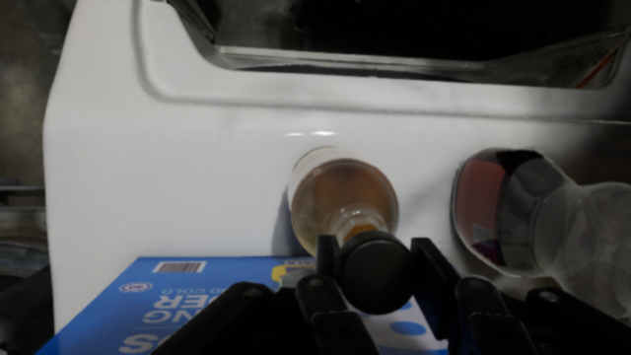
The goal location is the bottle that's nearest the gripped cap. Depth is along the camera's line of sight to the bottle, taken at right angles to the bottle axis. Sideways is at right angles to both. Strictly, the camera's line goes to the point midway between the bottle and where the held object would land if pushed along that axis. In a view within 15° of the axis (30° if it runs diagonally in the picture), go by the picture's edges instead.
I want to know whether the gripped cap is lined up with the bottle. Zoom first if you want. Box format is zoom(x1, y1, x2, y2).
zoom(270, 150, 430, 310)
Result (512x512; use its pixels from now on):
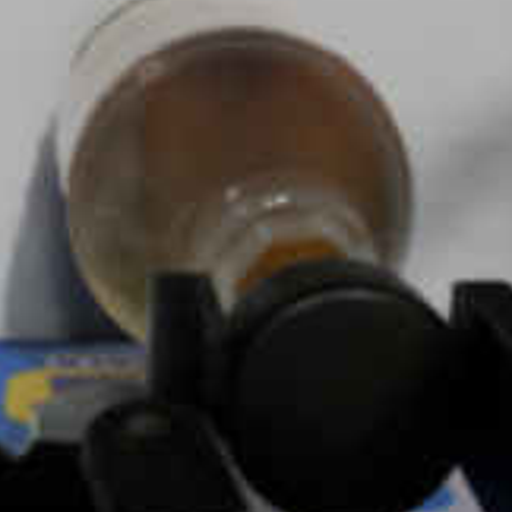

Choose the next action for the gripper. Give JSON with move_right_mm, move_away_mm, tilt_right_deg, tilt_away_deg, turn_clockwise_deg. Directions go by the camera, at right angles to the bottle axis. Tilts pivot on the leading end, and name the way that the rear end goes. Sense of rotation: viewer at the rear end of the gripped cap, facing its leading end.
{"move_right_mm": 1.7, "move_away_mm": 3.0, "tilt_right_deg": -1, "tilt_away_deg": 5, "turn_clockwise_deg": 0}

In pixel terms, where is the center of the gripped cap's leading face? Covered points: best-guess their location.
(329, 375)

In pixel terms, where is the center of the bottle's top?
(305, 308)

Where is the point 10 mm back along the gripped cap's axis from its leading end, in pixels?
(344, 400)

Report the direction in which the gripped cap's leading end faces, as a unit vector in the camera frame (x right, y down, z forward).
[-0.04, -0.07, 1.00]

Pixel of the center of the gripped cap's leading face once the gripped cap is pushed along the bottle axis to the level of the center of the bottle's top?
(285, 297)

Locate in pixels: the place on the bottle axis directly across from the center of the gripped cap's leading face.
(352, 388)
